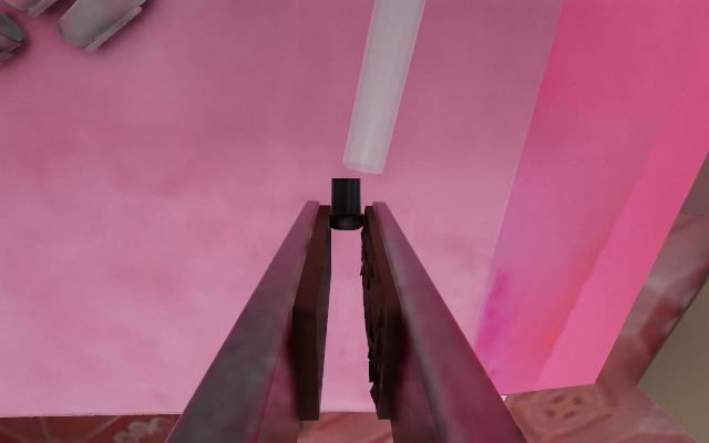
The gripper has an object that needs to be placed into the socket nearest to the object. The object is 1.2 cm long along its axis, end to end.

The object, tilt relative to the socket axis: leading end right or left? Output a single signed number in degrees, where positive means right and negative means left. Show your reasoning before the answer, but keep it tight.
Leading end at (345, 178)
10 mm back along its center line: (346, 219)
If it were straight, that would be at (338, 216)
The difference has a component of 8.7 px right
At about 4.07 px/mm, that's 8.7 / 4.07 = 2.1 mm
Its back end leans asin(2.1 / 10) = 12° that way, so its leading end points left
=> -12
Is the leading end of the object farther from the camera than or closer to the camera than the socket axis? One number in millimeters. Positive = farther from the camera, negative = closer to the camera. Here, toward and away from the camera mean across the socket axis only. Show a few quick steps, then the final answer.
Leading end at (345, 178), socket at (362, 167)
Gap along the axis ≈ 3.3 mm
Pushed straight in, it lands at (348, 164)
Its miss has a component of 0.5 px closer to the camera
Scale that way ≈ 0.89 px/mm
Offset = 0.5 / 0.89 = 0.6 mm
=> -0.6
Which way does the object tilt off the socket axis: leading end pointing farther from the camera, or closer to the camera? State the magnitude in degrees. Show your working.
Leading end at (345, 178)
10 mm back along its center line: (346, 219)
If it were straight, that would be at (338, 216)
The difference has a component of 3.6 px closer to the camera
At about 1.54 px/mm, that's 3.6 / 1.54 = 2.3 mm
Its back end leans asin(2.3 / 10) = 13° that way, so its leading end points farther from the camera
=> farther, 13°
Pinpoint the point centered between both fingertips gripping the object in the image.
(345, 240)
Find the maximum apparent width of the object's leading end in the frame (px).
30 px
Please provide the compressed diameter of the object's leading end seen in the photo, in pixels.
0 px
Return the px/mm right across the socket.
4.3
